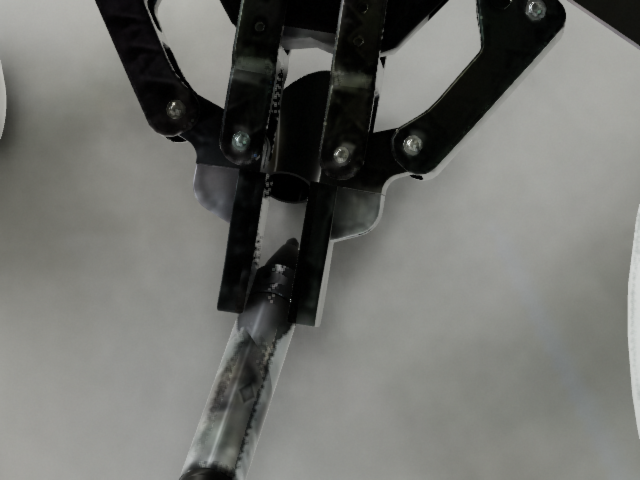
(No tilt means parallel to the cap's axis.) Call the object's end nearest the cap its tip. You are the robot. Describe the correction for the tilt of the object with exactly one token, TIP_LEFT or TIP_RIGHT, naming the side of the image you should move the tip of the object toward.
TIP_LEFT
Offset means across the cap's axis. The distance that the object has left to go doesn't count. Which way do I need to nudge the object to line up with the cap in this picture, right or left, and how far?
Left, 5.2 mm
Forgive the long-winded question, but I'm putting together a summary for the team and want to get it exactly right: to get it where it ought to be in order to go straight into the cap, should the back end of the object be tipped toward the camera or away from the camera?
Away
